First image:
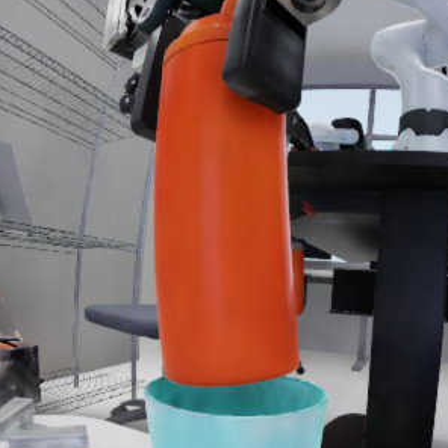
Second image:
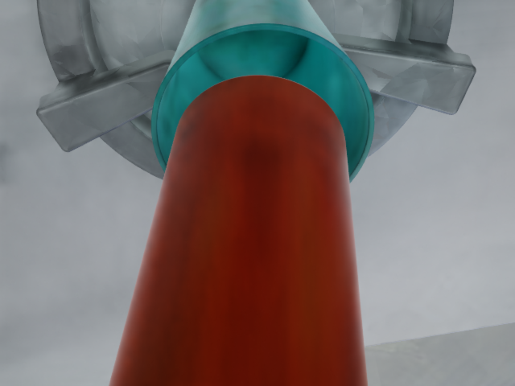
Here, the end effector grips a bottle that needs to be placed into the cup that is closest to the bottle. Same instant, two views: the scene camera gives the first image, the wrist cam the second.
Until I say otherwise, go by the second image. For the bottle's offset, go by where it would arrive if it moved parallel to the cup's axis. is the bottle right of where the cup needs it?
no
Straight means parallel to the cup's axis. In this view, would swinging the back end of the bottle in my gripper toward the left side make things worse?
Yes
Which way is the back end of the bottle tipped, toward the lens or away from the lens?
Away from the lens
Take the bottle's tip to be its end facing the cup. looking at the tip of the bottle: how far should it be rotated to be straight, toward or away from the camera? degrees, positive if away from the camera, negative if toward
+4°
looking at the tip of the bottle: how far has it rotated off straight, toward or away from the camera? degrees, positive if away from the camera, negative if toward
-4°
